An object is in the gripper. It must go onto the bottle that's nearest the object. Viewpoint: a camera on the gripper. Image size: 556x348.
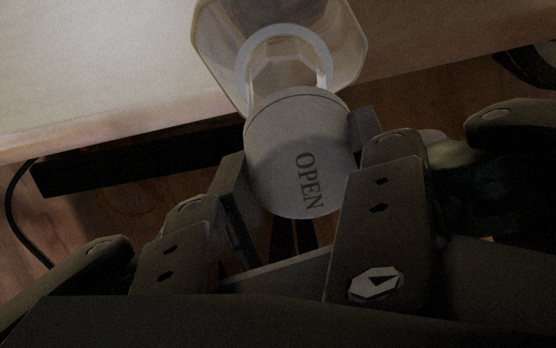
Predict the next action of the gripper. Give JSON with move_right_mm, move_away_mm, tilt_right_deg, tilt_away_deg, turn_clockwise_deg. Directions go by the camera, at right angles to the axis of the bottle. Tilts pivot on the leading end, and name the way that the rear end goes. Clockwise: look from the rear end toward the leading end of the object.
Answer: {"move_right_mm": -1.9, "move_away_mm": -5.4, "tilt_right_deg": -3, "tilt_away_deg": -14, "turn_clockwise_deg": 0}
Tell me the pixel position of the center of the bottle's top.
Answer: [286, 94]
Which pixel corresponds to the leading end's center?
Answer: [297, 131]
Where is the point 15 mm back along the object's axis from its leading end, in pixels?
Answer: [305, 167]
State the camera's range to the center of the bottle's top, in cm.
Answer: 17.3 cm
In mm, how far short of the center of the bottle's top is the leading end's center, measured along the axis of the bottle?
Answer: 16 mm
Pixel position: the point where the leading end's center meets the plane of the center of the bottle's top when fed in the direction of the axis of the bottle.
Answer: [294, 110]
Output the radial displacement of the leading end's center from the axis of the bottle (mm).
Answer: 6
